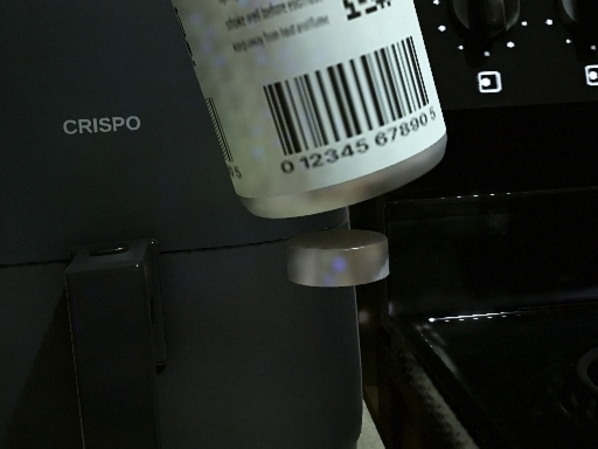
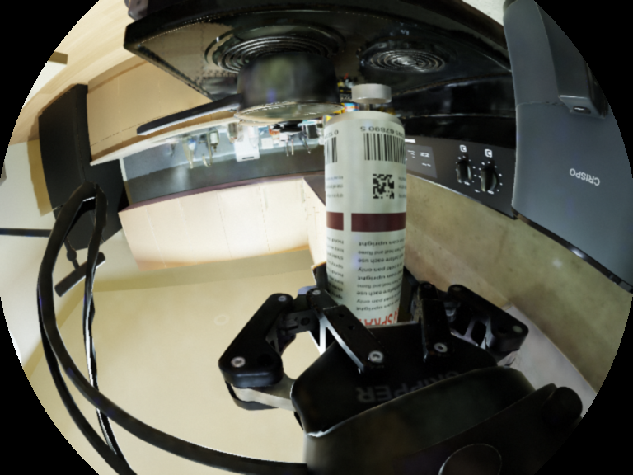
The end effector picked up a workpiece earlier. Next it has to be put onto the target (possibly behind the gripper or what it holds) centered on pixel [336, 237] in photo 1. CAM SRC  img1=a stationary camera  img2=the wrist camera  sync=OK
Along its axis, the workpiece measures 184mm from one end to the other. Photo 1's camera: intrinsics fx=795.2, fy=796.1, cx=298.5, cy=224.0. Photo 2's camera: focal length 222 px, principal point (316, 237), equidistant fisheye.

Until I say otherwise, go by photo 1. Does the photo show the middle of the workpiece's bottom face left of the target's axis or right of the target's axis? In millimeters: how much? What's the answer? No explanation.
right, 3.0 mm
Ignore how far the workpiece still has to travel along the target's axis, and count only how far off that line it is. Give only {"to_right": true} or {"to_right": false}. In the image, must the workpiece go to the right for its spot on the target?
{"to_right": false}
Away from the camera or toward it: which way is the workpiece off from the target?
toward
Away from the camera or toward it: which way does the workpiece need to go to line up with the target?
away
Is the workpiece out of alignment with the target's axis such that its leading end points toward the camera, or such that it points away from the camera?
away
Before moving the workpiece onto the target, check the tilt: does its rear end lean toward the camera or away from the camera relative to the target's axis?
toward
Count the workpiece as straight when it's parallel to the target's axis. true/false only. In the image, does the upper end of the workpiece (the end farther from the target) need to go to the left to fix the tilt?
false
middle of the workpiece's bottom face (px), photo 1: (345, 180)
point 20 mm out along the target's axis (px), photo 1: (332, 159)
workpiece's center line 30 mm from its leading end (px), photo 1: (310, 61)
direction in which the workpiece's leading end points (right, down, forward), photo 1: [0.29, 0.92, 0.26]
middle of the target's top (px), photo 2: (371, 101)
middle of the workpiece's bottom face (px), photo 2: (363, 123)
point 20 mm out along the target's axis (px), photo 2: (373, 130)
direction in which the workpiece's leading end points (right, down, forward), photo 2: [-0.02, -0.98, -0.19]
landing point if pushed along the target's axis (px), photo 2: (362, 101)
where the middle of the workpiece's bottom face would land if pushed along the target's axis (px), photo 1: (348, 241)
